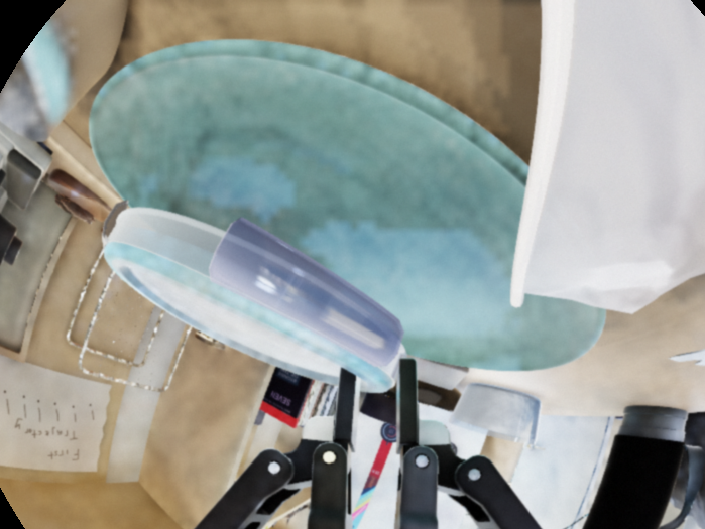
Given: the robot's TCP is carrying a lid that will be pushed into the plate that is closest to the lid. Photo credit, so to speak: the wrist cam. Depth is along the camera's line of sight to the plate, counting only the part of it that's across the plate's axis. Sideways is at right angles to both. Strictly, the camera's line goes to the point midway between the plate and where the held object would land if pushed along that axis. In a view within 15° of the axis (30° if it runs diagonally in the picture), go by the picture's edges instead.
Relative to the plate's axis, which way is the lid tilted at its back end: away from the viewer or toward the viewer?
toward
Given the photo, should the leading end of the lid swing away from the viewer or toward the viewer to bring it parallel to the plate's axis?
toward
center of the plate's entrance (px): (316, 291)
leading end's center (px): (252, 303)
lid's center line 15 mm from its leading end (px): (241, 328)
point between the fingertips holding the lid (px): (378, 367)
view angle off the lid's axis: 77°
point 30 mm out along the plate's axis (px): (293, 343)
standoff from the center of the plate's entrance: 19.8 mm
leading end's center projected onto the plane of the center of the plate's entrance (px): (268, 270)
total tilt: 8°
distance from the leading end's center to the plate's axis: 29.0 mm
